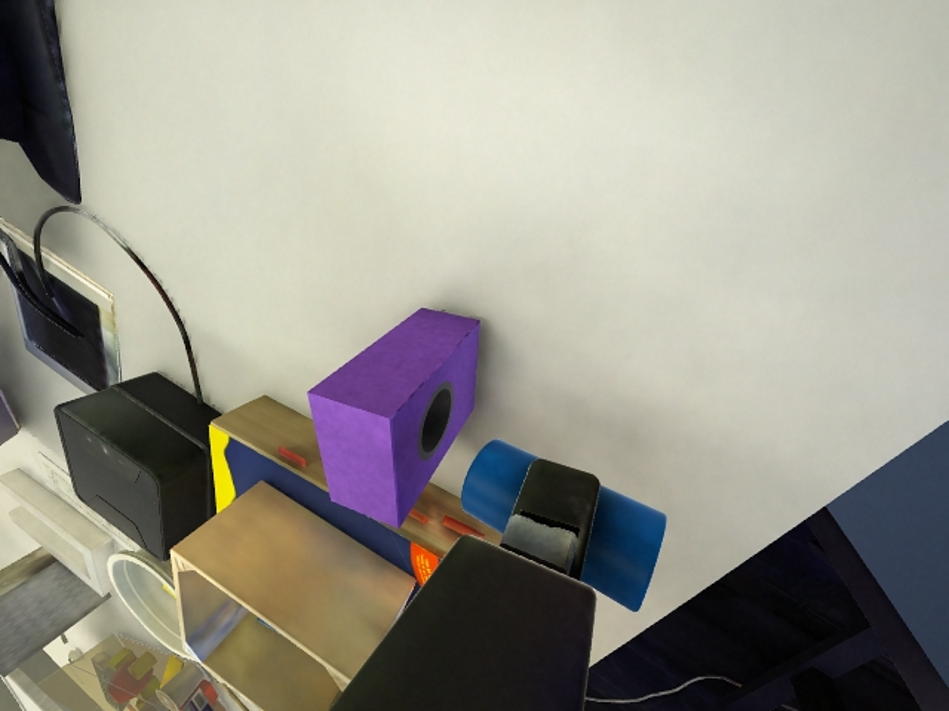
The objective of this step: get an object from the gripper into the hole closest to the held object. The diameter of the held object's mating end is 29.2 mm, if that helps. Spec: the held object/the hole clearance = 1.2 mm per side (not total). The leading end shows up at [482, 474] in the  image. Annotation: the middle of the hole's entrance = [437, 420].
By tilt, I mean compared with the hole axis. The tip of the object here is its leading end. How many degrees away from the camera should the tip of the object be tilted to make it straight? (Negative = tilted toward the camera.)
-12.0°
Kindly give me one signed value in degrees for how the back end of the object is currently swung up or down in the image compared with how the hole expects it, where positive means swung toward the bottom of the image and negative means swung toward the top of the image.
+7.1°
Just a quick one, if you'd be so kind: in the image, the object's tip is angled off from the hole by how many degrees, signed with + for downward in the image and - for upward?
-7.1°
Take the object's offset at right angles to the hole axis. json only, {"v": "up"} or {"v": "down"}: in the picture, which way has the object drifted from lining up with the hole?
{"v": "down"}
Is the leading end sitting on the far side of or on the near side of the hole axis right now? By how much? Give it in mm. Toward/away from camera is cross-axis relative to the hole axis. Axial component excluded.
near side, 25 mm
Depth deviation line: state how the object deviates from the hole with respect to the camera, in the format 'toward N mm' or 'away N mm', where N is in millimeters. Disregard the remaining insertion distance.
toward 25 mm
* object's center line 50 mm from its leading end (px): [617, 544]
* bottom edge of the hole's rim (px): [426, 452]
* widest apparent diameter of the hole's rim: 67 px
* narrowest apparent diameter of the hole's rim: 22 px
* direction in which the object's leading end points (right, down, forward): [-0.82, -0.27, 0.49]
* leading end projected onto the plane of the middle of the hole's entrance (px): [406, 448]
